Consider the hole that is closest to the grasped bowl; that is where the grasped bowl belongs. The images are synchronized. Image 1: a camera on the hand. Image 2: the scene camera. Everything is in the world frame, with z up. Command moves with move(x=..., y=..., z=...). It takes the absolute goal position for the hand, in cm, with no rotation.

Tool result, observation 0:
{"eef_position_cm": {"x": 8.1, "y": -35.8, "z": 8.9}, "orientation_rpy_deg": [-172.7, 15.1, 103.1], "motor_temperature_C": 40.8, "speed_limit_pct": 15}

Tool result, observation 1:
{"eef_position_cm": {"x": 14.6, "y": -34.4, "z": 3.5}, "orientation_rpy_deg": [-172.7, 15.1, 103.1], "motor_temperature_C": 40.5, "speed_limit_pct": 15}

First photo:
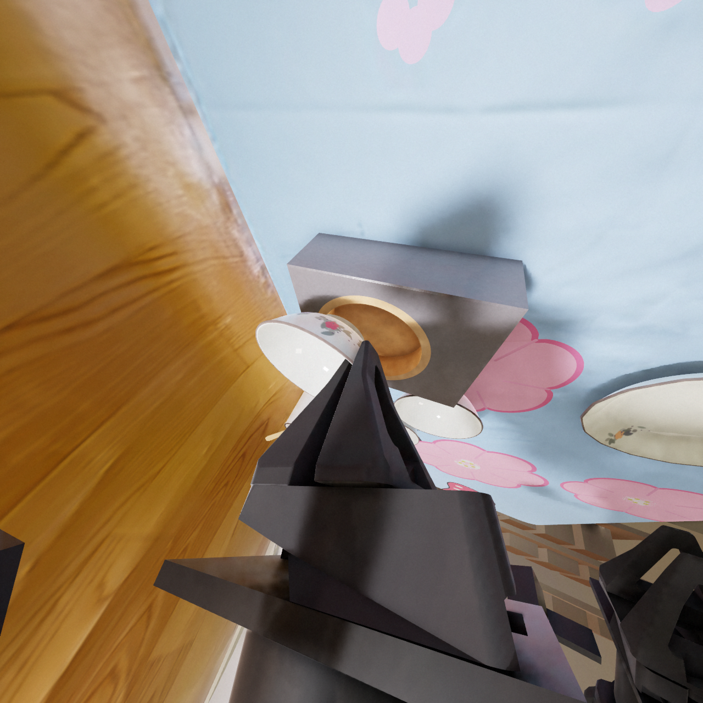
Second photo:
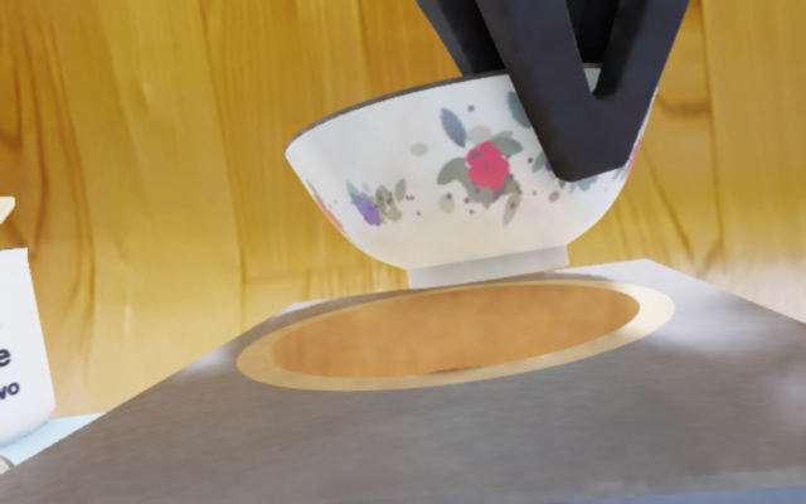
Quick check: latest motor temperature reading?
40.5 C
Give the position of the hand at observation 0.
{"x": 8.1, "y": -35.8, "z": 8.9}
